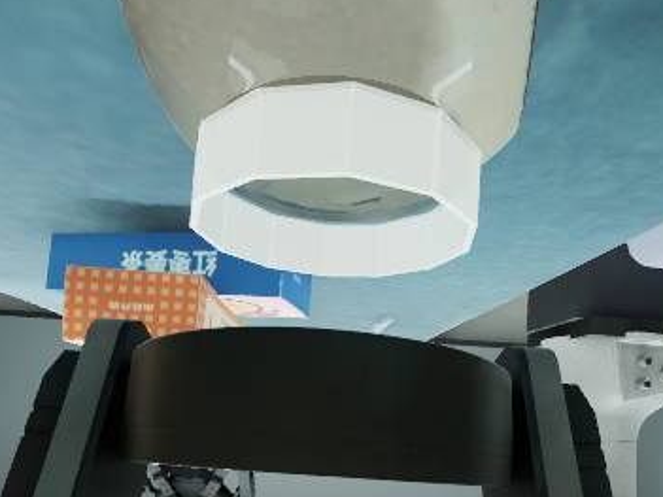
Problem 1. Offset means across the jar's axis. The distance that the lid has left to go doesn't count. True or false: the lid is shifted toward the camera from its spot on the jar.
True

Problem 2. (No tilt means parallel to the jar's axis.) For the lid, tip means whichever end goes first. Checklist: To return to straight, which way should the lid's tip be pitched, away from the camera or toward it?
The tip should be pitched 8° toward the camera.

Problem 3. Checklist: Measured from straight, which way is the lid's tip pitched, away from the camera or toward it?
The tip is pitched 8° away from the camera.

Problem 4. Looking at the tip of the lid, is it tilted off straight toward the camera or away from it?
Away
